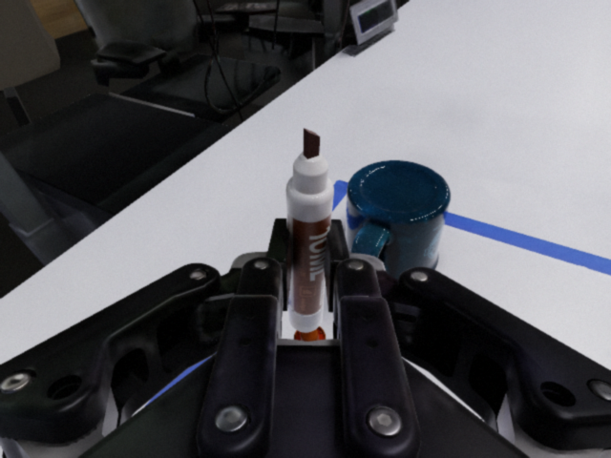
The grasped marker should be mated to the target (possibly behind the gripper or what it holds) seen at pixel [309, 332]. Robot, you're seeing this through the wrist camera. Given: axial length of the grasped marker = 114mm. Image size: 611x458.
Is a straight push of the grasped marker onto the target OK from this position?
No. Tilt the grasped marker's top 5 degrees to the left and 3 degrees away from the viewer, pivoting on its leading end. Move the grasped marker 0.8 mm to the right and 1.6 mm away from the viewer. Then guide it straight on.
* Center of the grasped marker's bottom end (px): (305, 317)
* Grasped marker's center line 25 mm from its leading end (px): (306, 290)
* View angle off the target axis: 30 degrees
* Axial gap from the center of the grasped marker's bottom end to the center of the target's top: 18.5 mm
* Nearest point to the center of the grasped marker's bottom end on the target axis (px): (306, 314)
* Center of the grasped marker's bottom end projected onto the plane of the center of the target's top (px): (308, 335)
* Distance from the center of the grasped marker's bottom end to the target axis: 1.8 mm
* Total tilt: 6 degrees
